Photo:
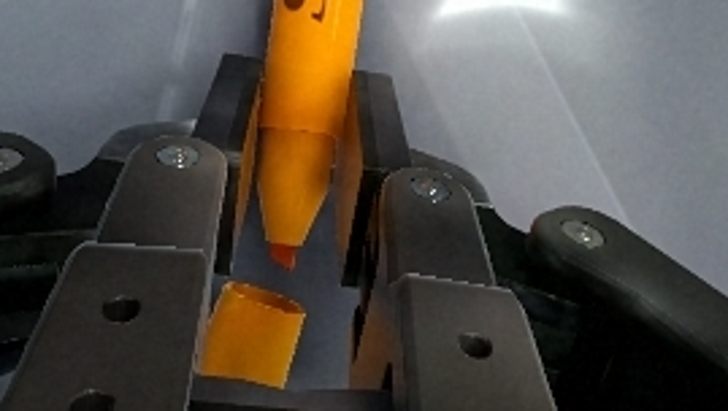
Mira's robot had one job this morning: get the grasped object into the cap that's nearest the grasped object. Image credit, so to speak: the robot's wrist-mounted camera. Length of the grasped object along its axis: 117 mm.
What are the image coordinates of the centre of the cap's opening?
[265, 297]
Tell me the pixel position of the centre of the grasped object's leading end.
[283, 269]
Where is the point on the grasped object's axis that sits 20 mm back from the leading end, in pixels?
[298, 164]
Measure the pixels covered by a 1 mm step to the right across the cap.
5.4
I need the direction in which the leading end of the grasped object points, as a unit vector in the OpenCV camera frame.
[-0.13, 0.99, -0.10]
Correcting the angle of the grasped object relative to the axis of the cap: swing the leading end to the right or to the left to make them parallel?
left
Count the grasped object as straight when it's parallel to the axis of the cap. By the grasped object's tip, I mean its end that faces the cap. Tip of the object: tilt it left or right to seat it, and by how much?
Left by 11.6°
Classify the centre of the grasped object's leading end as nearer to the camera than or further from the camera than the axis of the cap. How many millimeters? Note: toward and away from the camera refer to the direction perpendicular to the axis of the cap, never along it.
Can't tell exactly from this view: somewhere between 4.0 mm nearer and 7.0 mm further. I'd look again from closer, or from another side.
